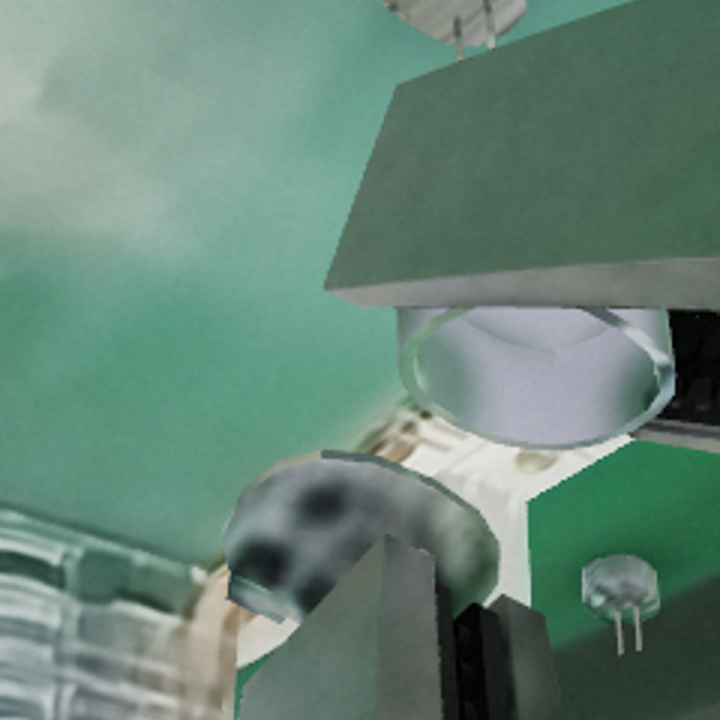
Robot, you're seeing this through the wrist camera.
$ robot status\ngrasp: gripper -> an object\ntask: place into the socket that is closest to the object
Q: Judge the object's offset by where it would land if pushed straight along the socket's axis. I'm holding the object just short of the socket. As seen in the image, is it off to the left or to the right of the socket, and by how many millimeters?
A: To the left, 16 mm
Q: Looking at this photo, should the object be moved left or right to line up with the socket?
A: It should be moved right.
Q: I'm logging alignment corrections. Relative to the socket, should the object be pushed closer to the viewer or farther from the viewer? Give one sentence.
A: It should be pushed farther from the viewer.
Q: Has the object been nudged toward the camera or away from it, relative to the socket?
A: Toward it
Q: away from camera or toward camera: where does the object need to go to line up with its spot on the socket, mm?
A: away from camera, 2 mm
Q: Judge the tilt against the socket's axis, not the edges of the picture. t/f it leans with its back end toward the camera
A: true
